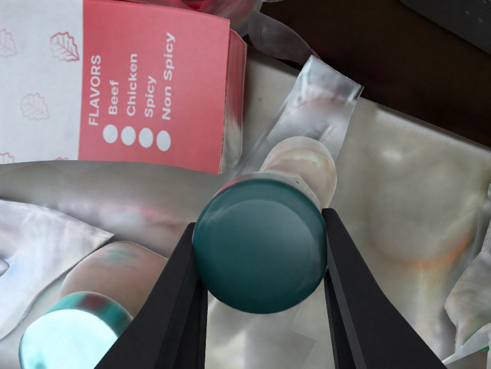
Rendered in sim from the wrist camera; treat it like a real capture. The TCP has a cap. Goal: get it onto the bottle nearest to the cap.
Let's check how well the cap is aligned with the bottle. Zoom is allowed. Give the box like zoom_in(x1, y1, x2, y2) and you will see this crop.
zoom_in(180, 110, 390, 320)
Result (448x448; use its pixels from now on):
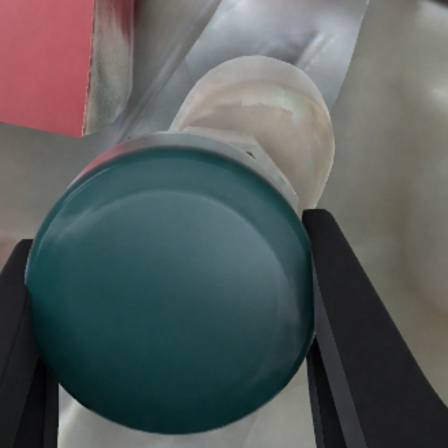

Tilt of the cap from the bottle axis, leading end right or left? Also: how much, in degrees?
left, 1 degree

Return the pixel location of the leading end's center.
(174, 255)

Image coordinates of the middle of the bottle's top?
(210, 223)

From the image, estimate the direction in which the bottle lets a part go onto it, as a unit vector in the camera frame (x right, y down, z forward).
[0.08, -0.13, 0.99]

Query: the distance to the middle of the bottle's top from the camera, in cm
15.4 cm

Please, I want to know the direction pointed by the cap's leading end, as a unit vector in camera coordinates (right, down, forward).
[0.06, -0.13, 0.99]

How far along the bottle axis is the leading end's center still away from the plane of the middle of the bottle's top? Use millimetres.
Can't tell exactly when looking along the axis: about 10 to 27 mm. A look from the side would settle it.

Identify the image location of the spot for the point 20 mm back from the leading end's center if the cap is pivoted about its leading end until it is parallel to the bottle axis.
(168, 294)

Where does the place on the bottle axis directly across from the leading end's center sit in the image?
(211, 257)

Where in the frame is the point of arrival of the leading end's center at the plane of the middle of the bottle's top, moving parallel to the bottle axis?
(180, 220)
